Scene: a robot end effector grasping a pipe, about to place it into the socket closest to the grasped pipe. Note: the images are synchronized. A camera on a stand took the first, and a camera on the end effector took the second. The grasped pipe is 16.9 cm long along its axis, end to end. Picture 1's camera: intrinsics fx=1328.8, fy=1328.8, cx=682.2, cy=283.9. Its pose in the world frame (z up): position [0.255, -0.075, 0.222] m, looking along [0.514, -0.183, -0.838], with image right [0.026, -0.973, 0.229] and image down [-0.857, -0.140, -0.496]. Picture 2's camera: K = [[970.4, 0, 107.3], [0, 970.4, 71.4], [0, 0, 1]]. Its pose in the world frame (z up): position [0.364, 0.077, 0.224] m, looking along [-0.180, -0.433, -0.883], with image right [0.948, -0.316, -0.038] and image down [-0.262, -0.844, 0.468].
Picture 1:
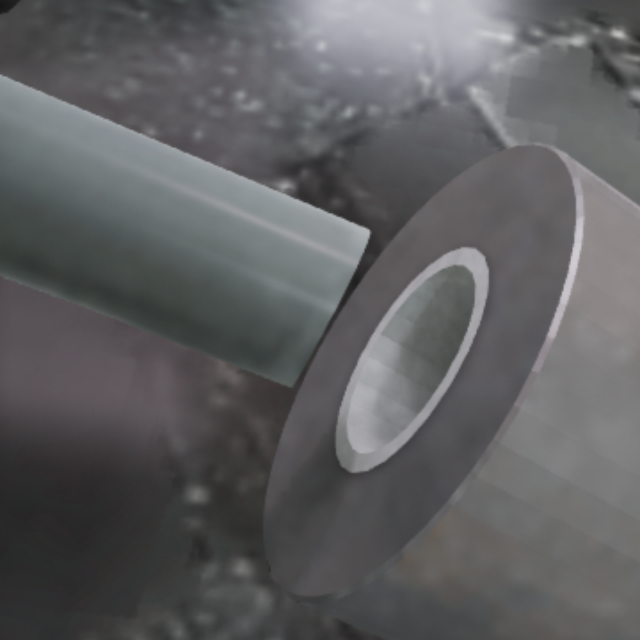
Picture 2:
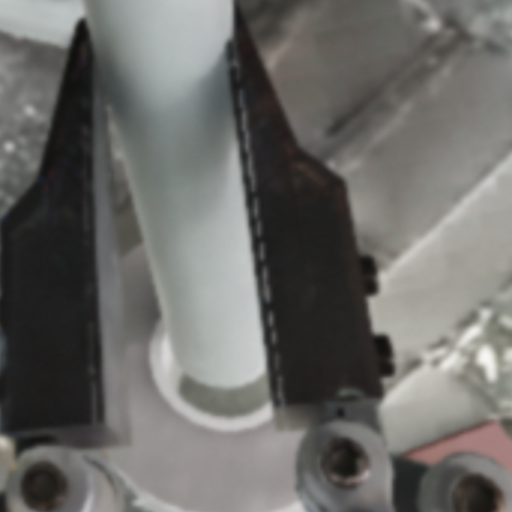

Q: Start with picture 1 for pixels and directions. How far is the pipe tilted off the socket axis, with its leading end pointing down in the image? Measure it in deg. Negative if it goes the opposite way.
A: -8
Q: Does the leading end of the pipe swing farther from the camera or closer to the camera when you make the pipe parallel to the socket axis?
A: farther
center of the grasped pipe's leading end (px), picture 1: (336, 310)
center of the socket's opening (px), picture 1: (409, 356)
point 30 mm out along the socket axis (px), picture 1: (200, 238)
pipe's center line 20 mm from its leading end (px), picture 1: (175, 247)
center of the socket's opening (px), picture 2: (223, 355)
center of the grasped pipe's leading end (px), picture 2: (221, 344)
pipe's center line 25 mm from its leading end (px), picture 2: (207, 273)
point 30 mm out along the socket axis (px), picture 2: (215, 312)
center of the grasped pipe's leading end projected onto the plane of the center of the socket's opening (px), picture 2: (224, 359)
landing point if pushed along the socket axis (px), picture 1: (413, 354)
